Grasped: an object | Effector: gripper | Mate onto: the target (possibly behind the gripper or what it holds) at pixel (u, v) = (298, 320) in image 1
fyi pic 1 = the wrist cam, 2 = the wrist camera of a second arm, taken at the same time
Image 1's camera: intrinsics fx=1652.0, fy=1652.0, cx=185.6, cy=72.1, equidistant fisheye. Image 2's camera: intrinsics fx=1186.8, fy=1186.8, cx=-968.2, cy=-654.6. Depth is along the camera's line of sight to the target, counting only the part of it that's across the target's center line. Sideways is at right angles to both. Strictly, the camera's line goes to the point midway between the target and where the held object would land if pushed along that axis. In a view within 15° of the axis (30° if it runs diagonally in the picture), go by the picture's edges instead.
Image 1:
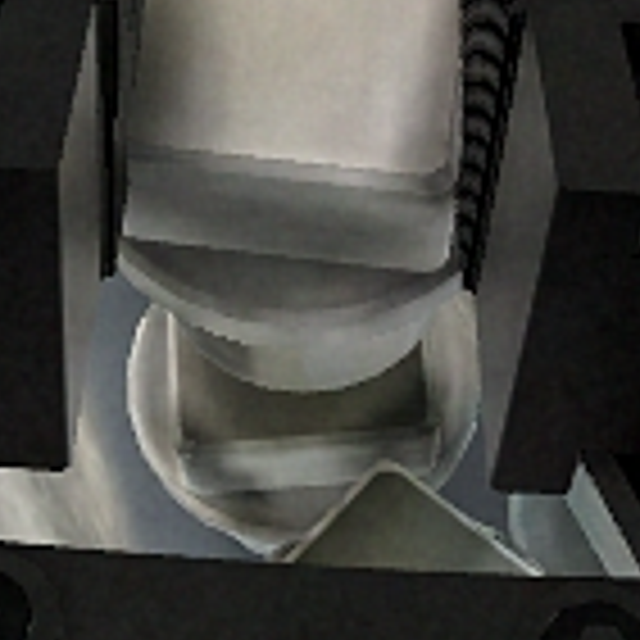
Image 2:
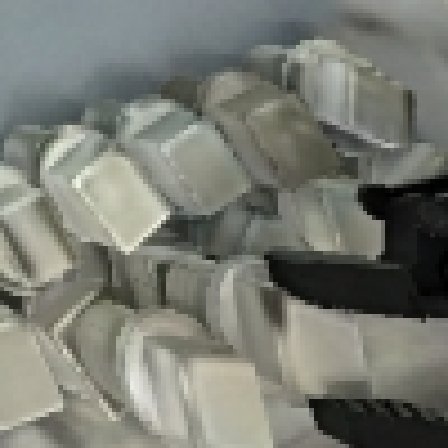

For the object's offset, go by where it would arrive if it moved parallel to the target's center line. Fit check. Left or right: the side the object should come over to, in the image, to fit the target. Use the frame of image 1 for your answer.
Left
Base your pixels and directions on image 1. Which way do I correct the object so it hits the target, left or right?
left
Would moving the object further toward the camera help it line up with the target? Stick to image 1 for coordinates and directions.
Yes
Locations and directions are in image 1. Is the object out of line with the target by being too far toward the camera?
No
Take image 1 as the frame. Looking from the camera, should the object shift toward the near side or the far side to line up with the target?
Near side
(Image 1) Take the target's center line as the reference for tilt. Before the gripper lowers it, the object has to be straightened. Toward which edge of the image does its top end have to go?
Left
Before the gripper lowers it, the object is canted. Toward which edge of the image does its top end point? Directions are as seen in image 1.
Right
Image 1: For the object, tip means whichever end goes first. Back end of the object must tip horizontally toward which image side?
Left
